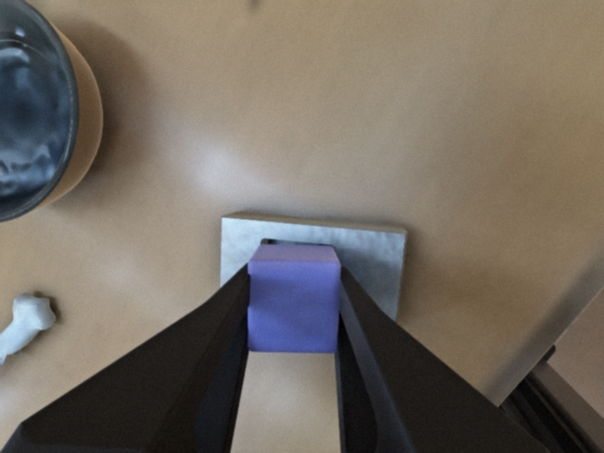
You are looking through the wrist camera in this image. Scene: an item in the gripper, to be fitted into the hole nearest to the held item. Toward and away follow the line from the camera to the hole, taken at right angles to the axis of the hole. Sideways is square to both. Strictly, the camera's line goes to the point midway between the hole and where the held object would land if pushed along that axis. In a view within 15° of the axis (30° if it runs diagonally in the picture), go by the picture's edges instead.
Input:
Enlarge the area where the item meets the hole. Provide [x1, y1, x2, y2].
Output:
[180, 220, 360, 400]
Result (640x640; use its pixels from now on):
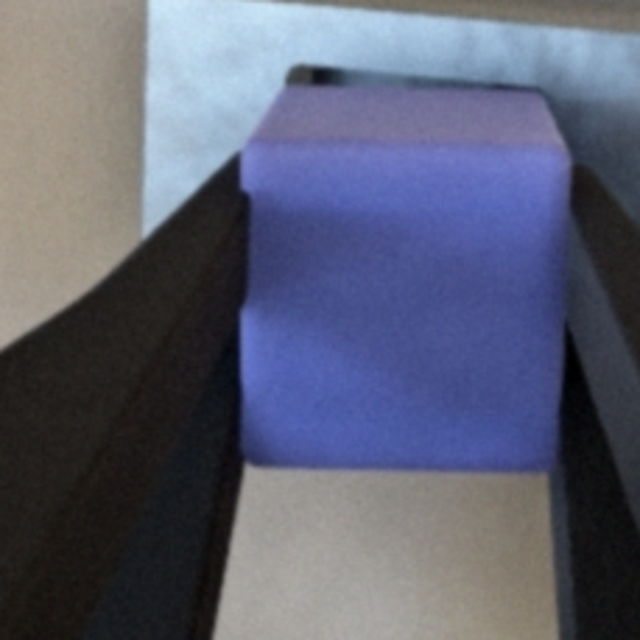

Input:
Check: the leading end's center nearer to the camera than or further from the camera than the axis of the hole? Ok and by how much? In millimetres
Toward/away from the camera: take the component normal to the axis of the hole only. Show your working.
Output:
Leading end at (408, 222), hole at (409, 215)
Gap along the axis ≈ 3.2 mm
Pushed straight in, it lands at (413, 213)
Its miss has a component of 4.1 px nearer to the camera
Scale that way ≈ 8.52 px/mm
Offset = 4.1 / 8.52 = 0.5 mm
Answer: Nearer, 0.5 mm

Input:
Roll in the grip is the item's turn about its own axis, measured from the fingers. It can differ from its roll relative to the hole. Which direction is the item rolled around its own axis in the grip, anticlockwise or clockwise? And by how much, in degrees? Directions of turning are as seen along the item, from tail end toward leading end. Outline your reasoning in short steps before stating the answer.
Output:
Across its leading end, its midline runs from (277, 219) to (539, 225)
Square in the fingers, that would run from (277, 214) to (539, 229)
So it's rolled about 2° anticlockwise
Answer: Anticlockwise, 2°

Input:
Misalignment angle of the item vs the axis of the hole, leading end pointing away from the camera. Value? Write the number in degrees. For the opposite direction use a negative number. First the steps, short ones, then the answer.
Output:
Leading end at (408, 222)
20 mm back along its center line: (404, 289)
If it were straight, that would be at (366, 289)
The difference has a component of 19.3 px nearer to the camera
At about 10.15 px/mm, that's 19.3 / 10.15 = 1.9 mm
Its tail end leans asin(1.9 / 20) = 5° that way, so its leading end points further from the camera
Answer: +5

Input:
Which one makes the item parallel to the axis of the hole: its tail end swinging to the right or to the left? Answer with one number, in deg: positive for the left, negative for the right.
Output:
+8

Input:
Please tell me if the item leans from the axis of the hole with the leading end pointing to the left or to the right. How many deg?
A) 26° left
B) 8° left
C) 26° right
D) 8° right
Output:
B
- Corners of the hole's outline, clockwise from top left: (285, 62), (556, 89), (533, 367), (273, 332)
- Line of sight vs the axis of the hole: 21°
